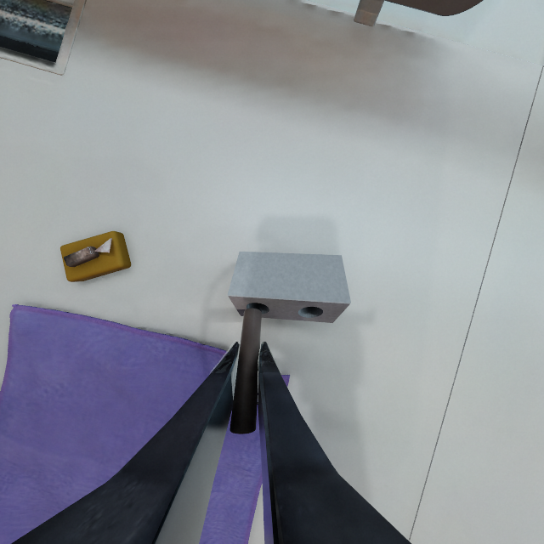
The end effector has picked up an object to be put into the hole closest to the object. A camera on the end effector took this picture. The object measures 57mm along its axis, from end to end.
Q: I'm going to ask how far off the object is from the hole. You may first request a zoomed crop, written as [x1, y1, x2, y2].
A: [180, 290, 330, 440]
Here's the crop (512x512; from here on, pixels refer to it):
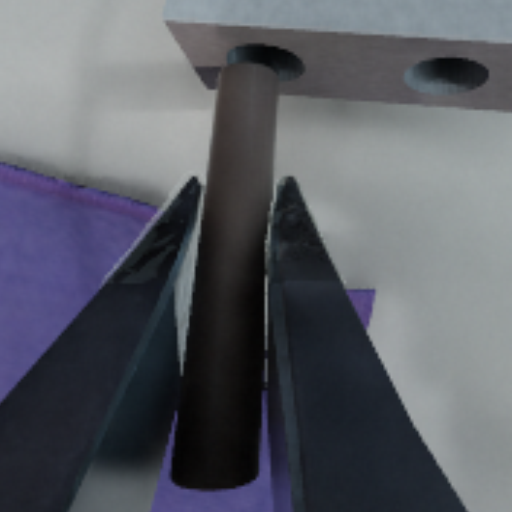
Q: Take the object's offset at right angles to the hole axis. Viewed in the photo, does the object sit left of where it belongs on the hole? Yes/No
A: Yes
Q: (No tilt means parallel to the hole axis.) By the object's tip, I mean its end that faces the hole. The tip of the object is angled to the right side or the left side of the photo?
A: It is angled to the left side.
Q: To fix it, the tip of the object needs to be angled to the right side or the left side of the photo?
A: It needs to be angled to the right side.
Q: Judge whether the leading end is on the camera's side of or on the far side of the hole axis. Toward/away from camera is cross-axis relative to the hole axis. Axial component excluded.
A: Far side
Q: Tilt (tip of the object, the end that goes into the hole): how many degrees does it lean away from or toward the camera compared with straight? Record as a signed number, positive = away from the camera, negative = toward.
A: 3°
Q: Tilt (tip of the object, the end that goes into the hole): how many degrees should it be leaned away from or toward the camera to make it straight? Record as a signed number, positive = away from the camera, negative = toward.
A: -3°
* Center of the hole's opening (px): (265, 64)
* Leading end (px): (249, 76)
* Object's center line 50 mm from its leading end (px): (221, 406)
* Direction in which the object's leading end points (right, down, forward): [0.01, -0.81, 0.59]
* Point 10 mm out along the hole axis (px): (257, 117)
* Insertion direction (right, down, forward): [0.09, -0.82, 0.56]
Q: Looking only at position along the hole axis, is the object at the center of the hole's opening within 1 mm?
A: Yes
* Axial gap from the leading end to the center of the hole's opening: 0.8 mm
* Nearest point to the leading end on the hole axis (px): (264, 68)
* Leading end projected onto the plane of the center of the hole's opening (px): (249, 73)
